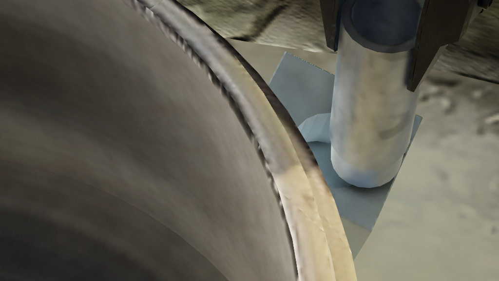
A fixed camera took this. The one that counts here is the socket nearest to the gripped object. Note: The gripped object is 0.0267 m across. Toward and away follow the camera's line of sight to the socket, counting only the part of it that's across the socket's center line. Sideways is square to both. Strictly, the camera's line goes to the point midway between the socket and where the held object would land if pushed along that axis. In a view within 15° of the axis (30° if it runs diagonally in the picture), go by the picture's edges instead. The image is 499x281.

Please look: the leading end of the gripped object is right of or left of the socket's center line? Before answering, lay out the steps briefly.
Leading end at (366, 157), socket at (332, 149)
Gap along the axis ≈ 3.7 mm
Pushed straight in, it lands at (363, 162)
Its miss has a component of 33.2 px right
Scale that way ≈ 2.93 px/mm
Offset = 33.2 / 2.93 = 11.3 mm
Answer: Right

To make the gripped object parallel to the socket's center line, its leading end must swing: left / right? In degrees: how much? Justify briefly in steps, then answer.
Leading end at (366, 157)
50 mm back along its center line: (378, 71)
If it were straight, that would be at (404, 87)
The difference has a component of 29.6 px left
At about 3.25 px/mm, that's 29.6 / 3.25 = 9.1 mm
Its tail end leans asin(9.1 / 50) = 10° that way, so its leading end points right
Answer: 10° left

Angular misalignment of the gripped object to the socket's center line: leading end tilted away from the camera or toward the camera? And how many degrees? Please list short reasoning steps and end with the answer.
Leading end at (366, 157)
50 mm back along its center line: (378, 71)
If it were straight, that would be at (404, 87)
The difference has a component of 3.6 px away from the camera
At about 2.74 px/mm, that's 3.6 / 2.74 = 1.3 mm
Its tail end leans asin(1.3 / 50) = 1° that way, so its leading end points toward the camera
Answer: 1° toward
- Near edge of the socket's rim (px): (315, 182)
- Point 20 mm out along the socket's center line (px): (345, 123)
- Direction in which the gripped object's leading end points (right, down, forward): [-0.01, 0.54, 0.84]
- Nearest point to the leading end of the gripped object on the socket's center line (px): (334, 145)
